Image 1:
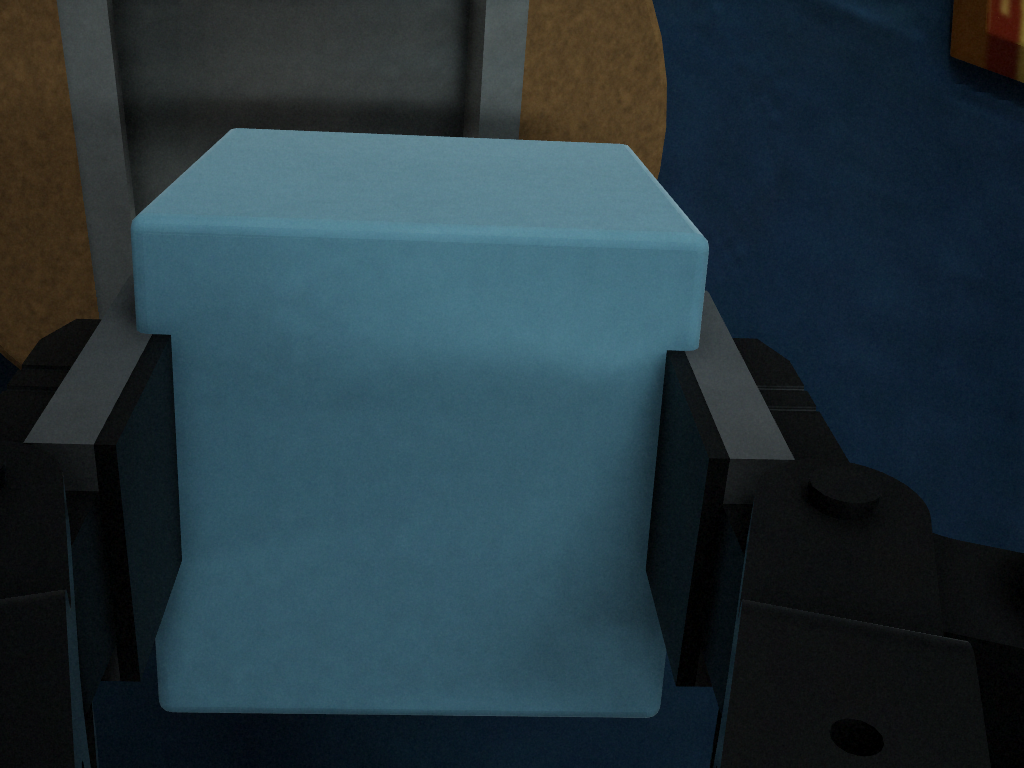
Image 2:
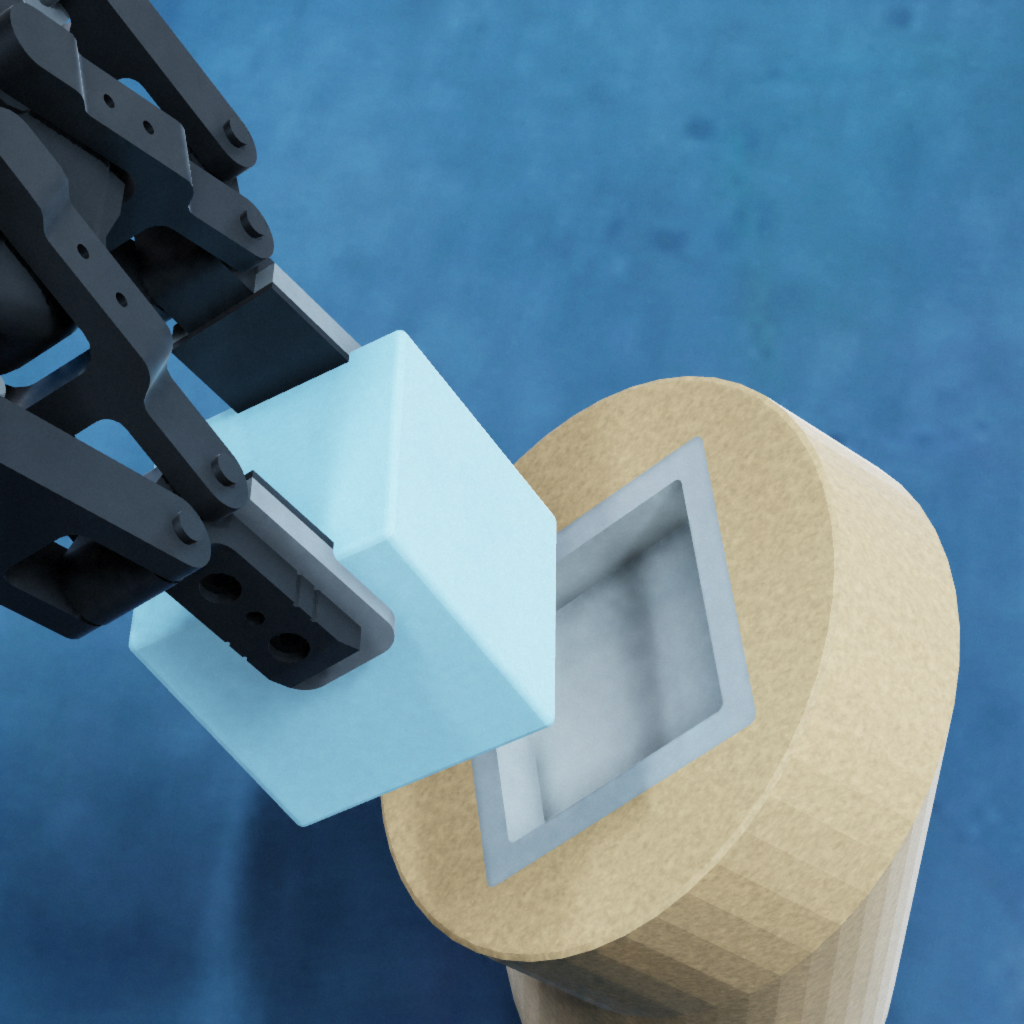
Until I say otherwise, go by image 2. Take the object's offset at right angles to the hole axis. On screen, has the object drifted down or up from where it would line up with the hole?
Down

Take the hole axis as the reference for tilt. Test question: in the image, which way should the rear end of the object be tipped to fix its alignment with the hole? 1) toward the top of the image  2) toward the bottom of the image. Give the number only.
2

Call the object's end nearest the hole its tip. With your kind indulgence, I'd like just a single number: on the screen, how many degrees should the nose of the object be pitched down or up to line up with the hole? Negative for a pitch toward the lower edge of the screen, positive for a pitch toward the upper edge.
+17°

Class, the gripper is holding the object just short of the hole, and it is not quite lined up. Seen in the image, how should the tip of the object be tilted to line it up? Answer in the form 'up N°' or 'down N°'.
up 17°
